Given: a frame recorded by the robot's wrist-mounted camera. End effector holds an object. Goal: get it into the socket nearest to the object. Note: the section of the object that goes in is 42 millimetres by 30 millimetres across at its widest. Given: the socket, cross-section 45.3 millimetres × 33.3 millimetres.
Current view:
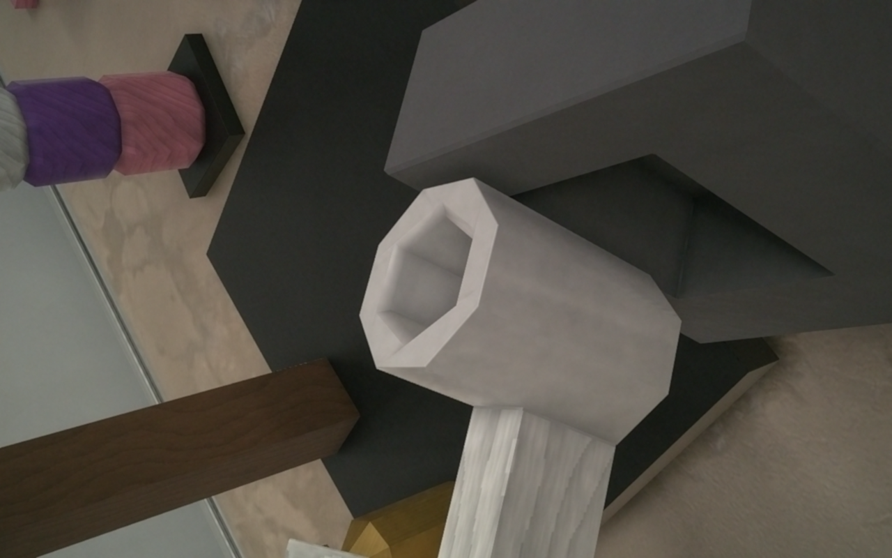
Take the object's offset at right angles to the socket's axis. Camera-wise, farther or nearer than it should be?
Farther
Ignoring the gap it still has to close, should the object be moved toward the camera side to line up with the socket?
Yes
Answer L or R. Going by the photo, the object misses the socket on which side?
L
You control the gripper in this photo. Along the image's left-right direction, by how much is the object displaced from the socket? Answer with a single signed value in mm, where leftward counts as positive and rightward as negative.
+20 mm
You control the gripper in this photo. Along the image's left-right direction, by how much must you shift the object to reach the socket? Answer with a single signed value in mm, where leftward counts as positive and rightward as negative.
-20 mm
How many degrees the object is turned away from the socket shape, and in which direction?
2° clockwise
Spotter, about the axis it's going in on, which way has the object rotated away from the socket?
Clockwise
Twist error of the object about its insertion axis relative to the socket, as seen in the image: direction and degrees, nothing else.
clockwise 2°
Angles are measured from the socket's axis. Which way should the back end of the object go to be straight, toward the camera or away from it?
Toward the camera, by 3°.
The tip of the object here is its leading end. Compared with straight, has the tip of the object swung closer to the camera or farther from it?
closer
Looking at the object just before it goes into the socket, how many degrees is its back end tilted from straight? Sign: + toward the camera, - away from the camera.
-3°
